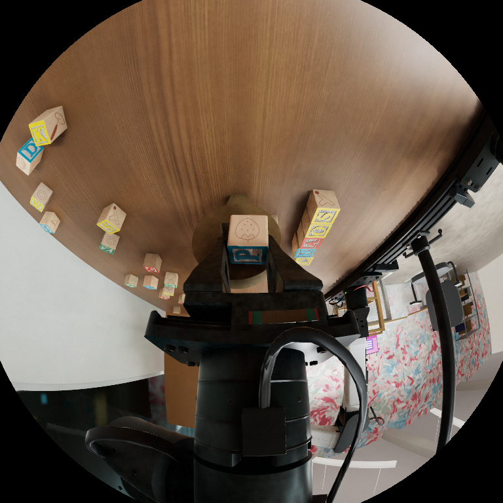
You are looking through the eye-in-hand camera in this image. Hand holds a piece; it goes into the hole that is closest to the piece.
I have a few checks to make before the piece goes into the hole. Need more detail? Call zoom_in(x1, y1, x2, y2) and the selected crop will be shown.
zoom_in(200, 200, 310, 310)
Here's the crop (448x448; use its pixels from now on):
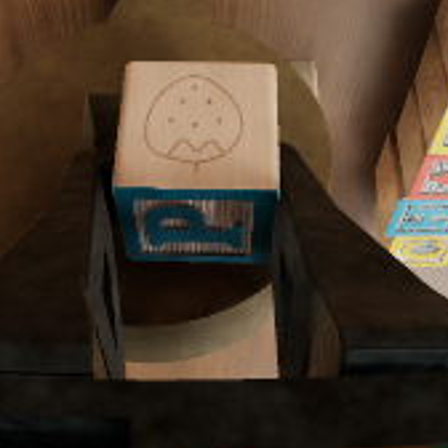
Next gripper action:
Shift the piece 11 mm left and 20 mm away from the camera. Then slide it straight in.
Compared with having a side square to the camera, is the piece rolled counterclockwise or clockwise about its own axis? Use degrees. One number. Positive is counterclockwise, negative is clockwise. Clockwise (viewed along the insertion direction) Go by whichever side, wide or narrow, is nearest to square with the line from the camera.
-3
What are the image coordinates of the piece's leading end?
(200, 201)
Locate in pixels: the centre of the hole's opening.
(147, 149)
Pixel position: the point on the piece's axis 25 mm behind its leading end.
(198, 135)
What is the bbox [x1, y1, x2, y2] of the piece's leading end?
[127, 144, 269, 264]
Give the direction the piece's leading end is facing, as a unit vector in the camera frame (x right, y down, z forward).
[0.01, 0.50, 0.87]
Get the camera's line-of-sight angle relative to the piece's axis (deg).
31°
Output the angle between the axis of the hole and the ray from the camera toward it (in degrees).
34°
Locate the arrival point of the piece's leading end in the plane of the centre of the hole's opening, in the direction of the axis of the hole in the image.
(201, 217)
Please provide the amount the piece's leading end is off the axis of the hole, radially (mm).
23 mm
